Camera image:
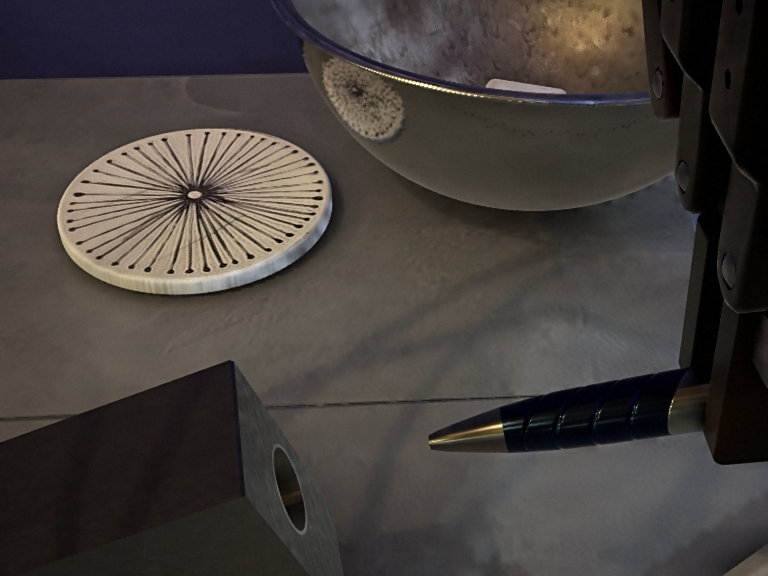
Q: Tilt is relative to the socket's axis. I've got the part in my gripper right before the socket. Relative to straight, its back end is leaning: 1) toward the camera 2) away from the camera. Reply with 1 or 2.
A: 1

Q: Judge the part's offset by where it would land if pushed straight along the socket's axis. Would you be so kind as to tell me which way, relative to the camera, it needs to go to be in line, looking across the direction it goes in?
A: Away from the camera

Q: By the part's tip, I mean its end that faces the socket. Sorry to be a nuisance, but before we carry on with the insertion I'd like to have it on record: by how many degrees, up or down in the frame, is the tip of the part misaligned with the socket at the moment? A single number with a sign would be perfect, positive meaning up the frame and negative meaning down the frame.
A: +9°
